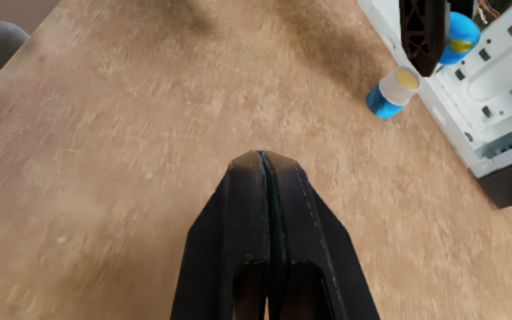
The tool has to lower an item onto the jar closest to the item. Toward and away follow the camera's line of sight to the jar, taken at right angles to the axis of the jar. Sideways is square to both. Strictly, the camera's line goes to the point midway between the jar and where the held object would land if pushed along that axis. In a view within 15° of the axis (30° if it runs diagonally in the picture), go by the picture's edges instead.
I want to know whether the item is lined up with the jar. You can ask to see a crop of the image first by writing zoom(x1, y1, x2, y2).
zoom(370, 10, 490, 130)
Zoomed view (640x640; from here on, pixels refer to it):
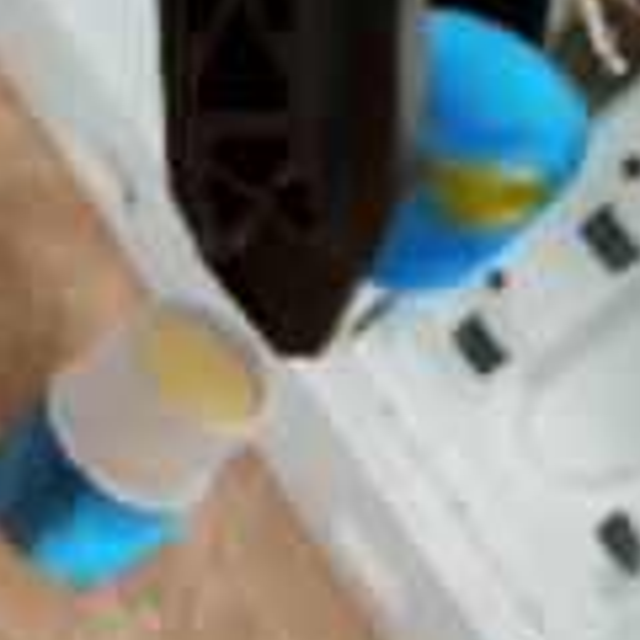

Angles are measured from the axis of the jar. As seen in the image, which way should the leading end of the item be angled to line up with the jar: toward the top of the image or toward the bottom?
top

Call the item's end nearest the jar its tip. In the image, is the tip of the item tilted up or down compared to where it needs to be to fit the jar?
down

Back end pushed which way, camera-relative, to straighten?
Away from the camera.

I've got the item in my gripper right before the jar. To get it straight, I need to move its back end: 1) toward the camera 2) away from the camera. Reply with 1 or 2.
2

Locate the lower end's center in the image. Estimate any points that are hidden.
[377, 202]

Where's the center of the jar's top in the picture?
[202, 365]

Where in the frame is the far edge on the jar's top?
[241, 329]

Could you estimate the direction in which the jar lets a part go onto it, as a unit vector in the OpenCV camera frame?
[-0.27, 0.42, 0.87]

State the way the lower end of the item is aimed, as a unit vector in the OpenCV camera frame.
[-0.13, 0.41, 0.90]

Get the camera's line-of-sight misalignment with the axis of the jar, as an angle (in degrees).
57
